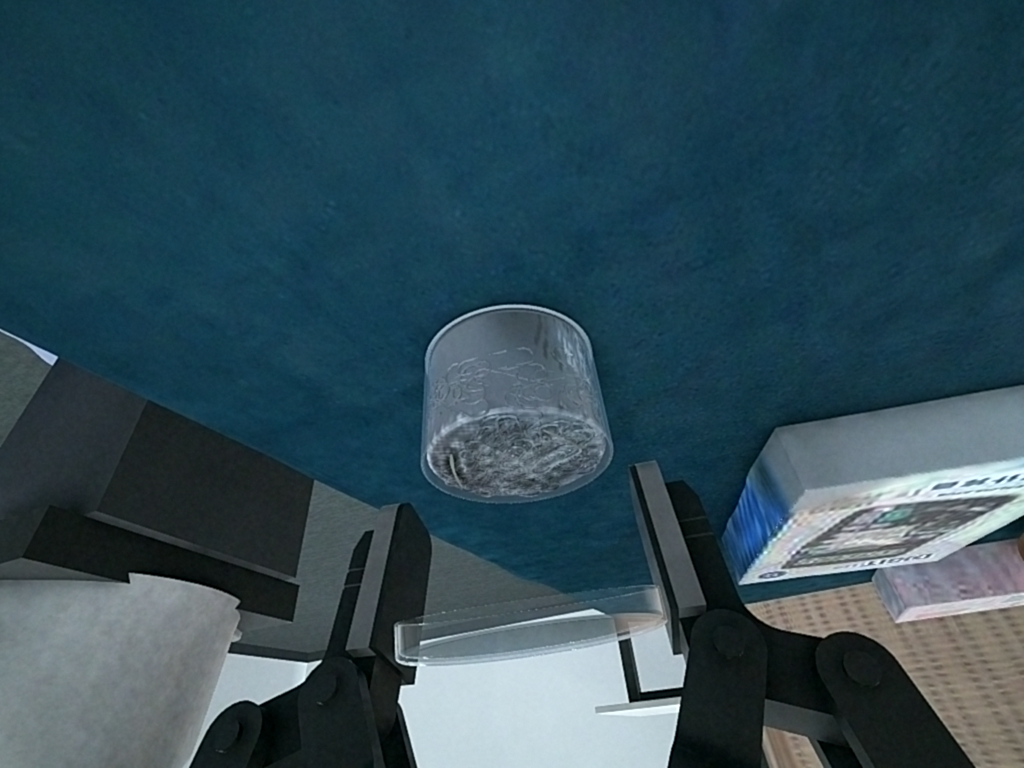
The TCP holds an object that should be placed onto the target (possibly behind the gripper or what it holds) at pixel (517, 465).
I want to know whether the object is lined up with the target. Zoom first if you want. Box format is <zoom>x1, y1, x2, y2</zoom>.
<zoom>330, 280, 800, 750</zoom>
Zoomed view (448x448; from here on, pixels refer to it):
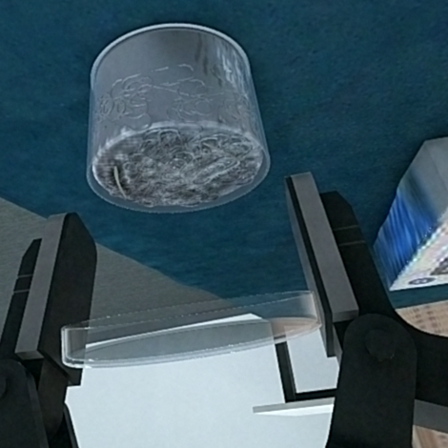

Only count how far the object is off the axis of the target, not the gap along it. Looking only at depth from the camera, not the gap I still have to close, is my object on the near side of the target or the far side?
It's on the near side.

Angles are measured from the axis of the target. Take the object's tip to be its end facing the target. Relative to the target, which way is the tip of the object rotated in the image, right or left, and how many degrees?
Left, 3 degrees

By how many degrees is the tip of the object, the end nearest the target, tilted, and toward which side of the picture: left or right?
3° to the left

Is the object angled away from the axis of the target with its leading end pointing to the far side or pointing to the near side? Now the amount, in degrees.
Near side, 15°

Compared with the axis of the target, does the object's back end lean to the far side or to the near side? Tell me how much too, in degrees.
Far side, 15°

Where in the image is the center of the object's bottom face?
(188, 308)

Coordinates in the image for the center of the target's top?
(179, 176)

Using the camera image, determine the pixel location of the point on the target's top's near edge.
(174, 125)

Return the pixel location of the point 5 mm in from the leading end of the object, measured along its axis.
(191, 331)

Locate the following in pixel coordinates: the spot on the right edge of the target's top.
(270, 168)

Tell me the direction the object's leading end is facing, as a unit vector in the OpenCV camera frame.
[-0.13, -0.92, 0.37]

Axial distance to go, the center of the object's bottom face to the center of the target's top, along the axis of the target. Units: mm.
42 mm

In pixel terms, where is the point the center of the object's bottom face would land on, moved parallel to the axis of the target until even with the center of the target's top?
(175, 155)
